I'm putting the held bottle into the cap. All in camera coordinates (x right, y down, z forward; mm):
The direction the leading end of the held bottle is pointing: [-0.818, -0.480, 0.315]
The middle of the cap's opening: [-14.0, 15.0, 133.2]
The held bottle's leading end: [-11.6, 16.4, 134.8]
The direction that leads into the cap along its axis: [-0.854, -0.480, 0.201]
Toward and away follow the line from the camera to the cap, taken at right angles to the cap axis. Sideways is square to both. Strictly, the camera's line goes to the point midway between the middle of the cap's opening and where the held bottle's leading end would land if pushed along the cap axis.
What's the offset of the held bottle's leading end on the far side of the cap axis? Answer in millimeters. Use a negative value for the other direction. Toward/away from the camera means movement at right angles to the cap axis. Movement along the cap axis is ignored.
2.0
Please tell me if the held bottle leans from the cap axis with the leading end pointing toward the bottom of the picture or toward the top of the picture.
up
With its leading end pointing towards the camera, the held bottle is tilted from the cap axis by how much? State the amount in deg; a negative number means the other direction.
-7
